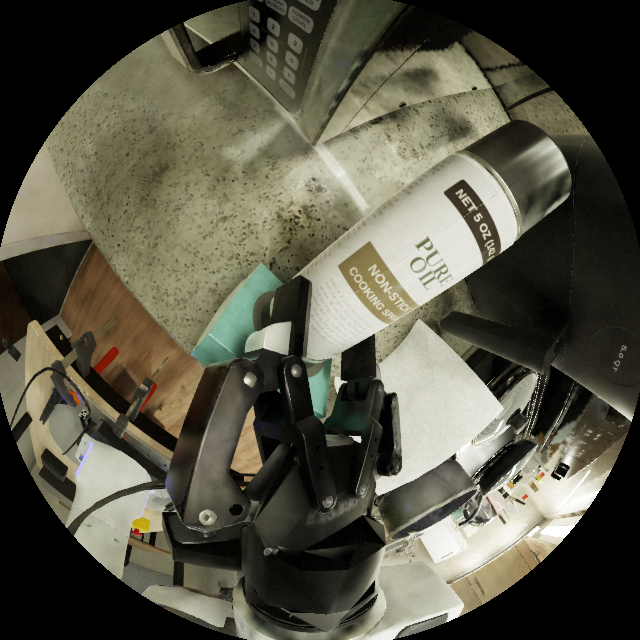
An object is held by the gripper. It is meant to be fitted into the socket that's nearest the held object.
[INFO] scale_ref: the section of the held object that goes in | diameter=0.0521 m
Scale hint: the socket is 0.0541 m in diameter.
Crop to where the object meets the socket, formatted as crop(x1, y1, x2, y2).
crop(160, 60, 540, 440)
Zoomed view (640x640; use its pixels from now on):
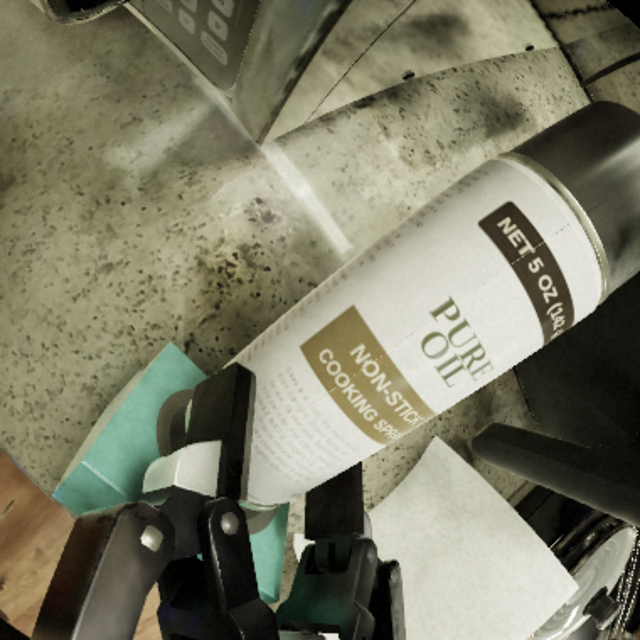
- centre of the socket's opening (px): (223, 457)
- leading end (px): (240, 447)
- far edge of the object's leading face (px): (269, 428)
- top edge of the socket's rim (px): (187, 402)
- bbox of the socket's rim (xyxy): [170, 401, 268, 520]
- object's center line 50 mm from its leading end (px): (349, 370)
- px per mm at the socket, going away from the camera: 1.4
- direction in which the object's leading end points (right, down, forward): [-0.71, 0.49, 0.50]
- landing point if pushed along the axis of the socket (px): (215, 464)
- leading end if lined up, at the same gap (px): (248, 441)
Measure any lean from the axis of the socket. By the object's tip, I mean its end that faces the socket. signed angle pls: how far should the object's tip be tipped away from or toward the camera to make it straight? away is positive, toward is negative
-2°
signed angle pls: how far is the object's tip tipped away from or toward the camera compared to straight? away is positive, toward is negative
+2°
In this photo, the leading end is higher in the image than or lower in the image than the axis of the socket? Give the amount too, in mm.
0 mm
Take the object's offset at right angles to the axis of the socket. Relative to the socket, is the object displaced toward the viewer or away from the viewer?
Toward the viewer
